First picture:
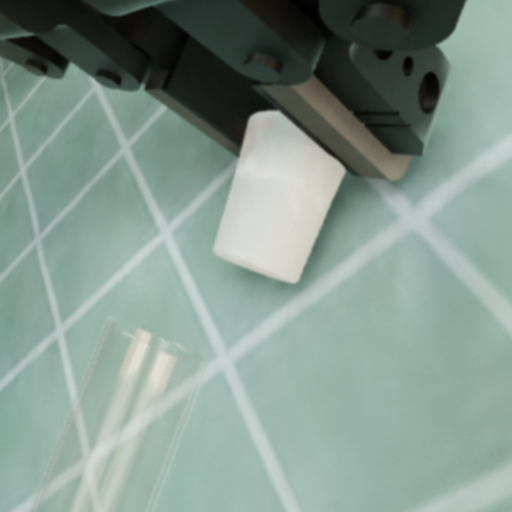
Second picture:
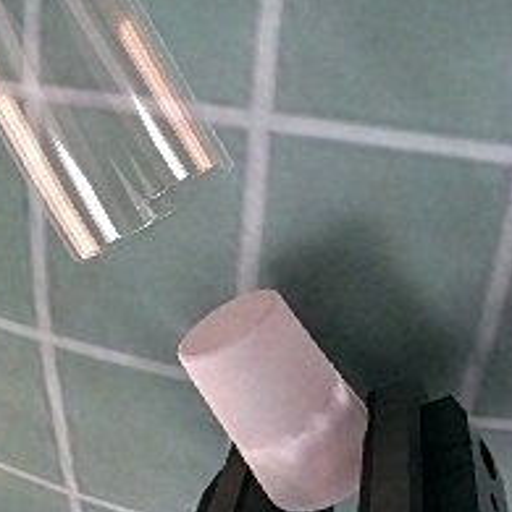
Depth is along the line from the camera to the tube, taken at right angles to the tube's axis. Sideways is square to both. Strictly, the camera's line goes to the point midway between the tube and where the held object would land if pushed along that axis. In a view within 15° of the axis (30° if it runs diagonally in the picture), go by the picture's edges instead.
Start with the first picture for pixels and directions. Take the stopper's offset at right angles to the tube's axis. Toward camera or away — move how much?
4.0 mm toward the camera.

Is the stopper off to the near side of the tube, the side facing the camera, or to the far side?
far

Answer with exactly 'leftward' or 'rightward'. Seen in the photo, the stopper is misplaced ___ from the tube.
rightward
